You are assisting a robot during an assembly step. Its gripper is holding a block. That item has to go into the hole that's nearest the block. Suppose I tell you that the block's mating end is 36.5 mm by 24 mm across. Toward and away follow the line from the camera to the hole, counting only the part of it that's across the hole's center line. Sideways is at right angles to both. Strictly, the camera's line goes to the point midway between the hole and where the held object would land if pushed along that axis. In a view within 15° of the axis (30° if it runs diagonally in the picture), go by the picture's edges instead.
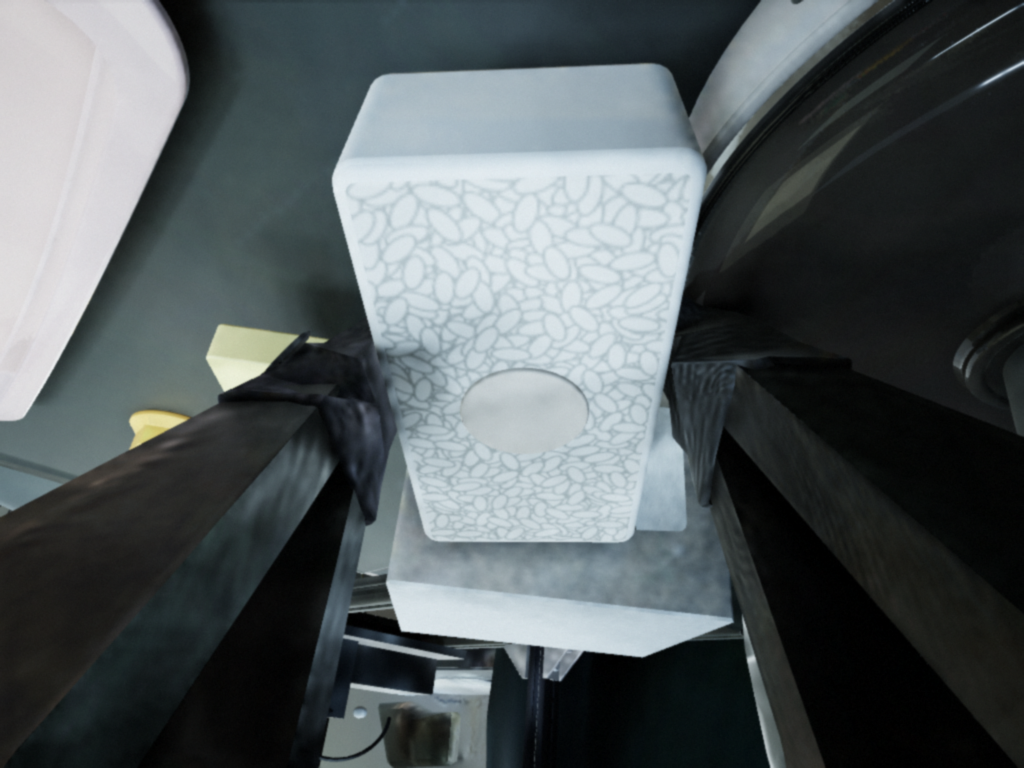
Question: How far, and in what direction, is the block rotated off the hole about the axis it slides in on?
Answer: 3 degrees counterclockwise

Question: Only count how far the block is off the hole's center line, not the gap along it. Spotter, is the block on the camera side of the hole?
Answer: Yes

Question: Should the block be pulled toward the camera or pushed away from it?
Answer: pushed

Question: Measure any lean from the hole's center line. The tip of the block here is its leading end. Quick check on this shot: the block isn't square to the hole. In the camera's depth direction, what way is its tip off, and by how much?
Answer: Toward the camera, 9°

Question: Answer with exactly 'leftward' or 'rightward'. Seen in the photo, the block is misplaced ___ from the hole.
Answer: leftward

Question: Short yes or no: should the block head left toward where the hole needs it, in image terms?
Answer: No

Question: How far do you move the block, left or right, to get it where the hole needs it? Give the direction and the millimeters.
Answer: 7.7 mm right

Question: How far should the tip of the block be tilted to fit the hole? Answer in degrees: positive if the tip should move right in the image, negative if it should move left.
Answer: -14°

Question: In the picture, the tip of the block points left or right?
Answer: right

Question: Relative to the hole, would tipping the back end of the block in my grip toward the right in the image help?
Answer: Yes

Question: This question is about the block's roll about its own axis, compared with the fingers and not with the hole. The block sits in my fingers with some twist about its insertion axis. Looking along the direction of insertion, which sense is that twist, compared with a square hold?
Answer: Clockwise
